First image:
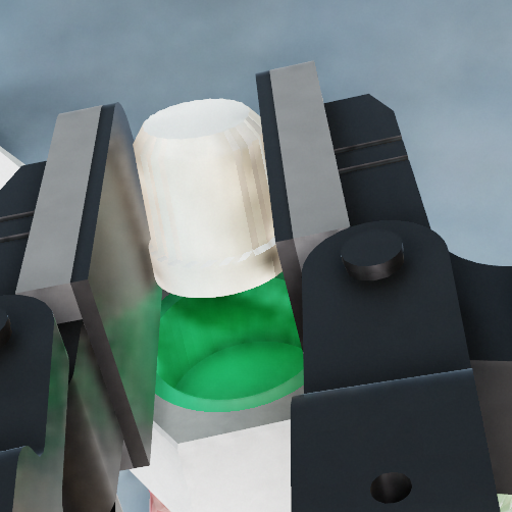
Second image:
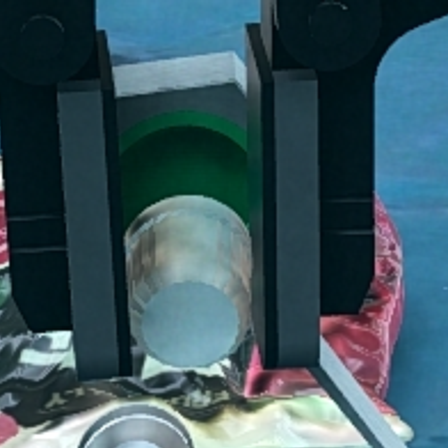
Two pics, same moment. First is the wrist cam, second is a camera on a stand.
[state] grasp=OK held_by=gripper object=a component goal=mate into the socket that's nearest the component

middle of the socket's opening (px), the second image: [183, 202]
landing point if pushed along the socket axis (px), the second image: [186, 236]
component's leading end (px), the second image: [186, 251]
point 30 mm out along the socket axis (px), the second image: [184, 271]
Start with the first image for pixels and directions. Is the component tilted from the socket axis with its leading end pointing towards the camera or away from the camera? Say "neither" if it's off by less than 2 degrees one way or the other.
towards
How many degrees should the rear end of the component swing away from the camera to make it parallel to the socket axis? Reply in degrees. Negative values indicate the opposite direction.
-12.9
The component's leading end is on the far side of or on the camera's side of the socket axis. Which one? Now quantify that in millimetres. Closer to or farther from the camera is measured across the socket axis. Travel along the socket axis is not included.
far side, 4 mm
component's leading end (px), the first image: [224, 262]
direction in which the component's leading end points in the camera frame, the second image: [-0.07, -0.52, 0.85]
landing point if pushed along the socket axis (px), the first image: [234, 309]
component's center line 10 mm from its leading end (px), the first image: [209, 182]
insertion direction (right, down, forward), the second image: [-0.06, -0.31, 0.95]
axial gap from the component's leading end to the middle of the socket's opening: 7 mm
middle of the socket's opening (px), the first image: [237, 334]
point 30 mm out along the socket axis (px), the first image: [191, 115]
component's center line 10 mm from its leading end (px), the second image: [187, 292]
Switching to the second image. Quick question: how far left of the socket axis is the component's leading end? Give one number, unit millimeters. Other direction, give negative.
0
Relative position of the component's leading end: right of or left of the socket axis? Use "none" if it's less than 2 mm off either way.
none
